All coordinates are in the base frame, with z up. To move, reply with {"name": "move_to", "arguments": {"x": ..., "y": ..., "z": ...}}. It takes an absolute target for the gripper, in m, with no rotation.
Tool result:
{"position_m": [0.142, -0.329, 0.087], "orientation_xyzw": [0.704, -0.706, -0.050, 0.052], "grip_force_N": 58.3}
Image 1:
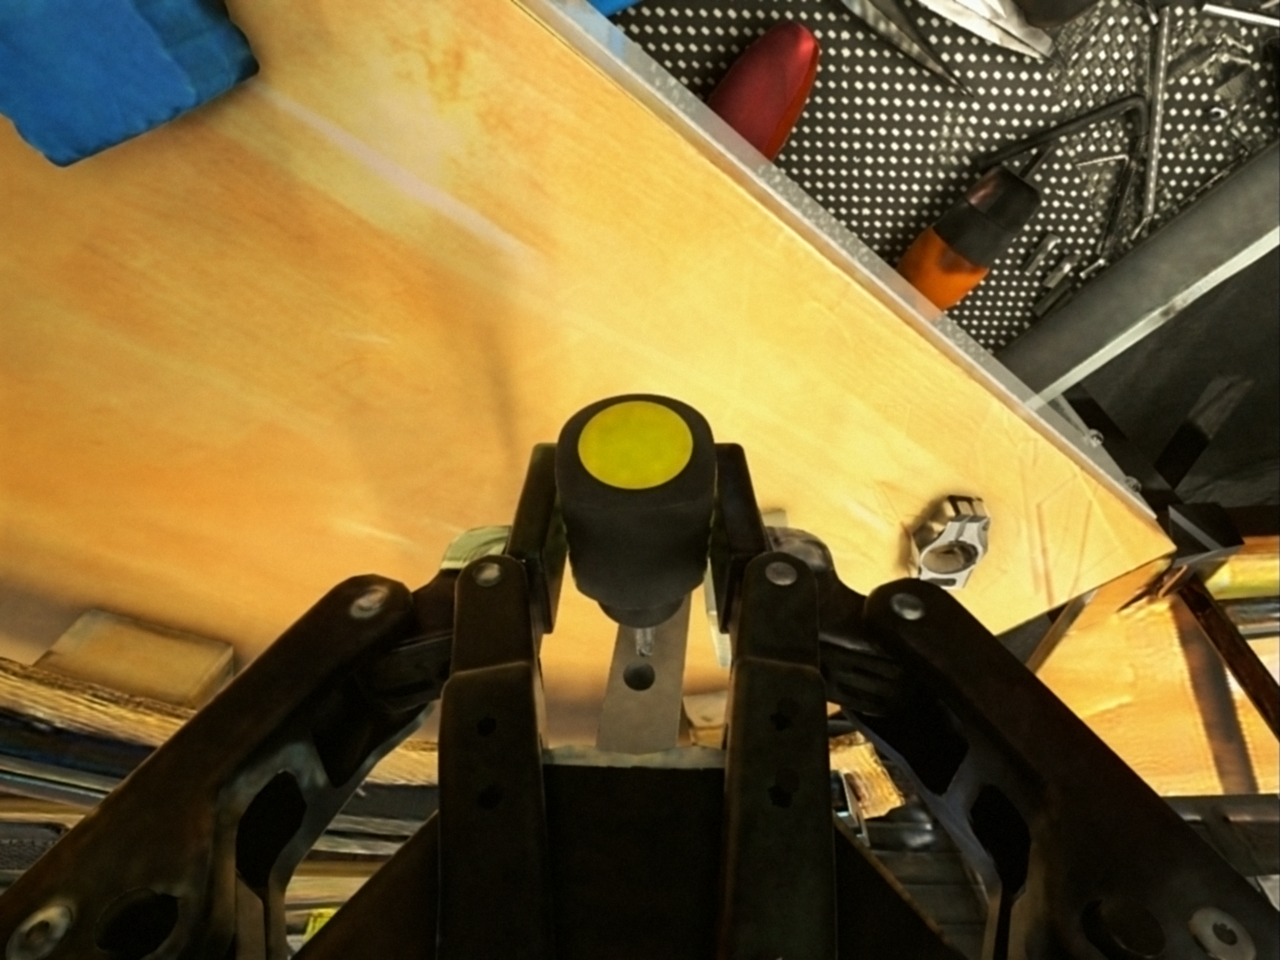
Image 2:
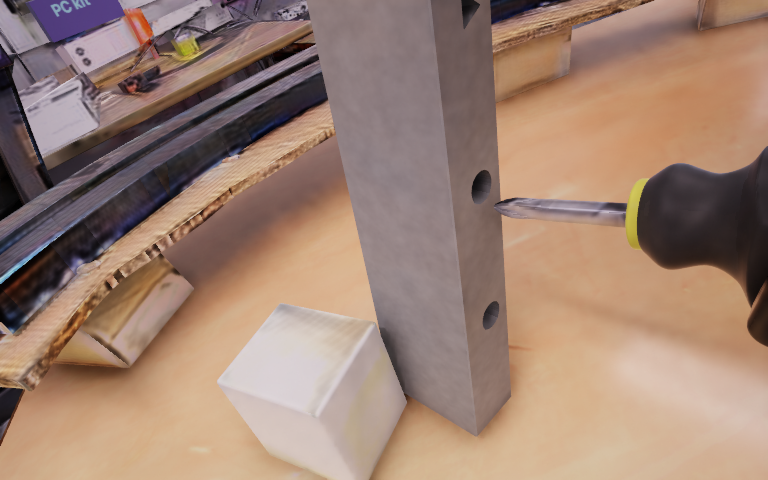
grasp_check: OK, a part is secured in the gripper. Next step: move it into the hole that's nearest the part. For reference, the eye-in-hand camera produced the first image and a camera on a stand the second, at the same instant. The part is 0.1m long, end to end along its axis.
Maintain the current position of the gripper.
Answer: {"name": "move_to", "arguments": {"x": 0.142, "y": -0.329, "z": 0.087}}

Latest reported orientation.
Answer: [0.704, -0.706, -0.050, 0.052]
